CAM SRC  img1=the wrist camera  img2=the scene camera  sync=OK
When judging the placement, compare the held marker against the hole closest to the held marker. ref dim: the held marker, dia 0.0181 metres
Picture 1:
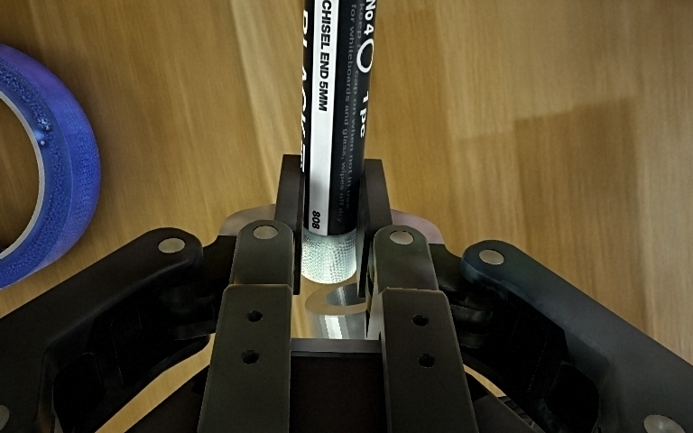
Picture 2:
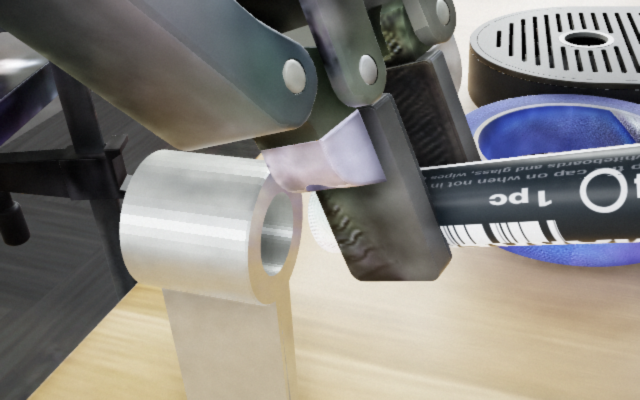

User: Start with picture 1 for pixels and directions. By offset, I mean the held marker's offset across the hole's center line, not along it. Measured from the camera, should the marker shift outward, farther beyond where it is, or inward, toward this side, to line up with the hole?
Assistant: Outward
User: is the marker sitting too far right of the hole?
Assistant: no
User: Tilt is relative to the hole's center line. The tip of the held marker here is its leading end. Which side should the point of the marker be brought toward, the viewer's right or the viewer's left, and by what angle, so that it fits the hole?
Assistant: The viewer's right, 13°
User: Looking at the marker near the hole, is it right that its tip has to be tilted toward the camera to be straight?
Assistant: Yes
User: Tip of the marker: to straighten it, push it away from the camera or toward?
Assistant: Toward
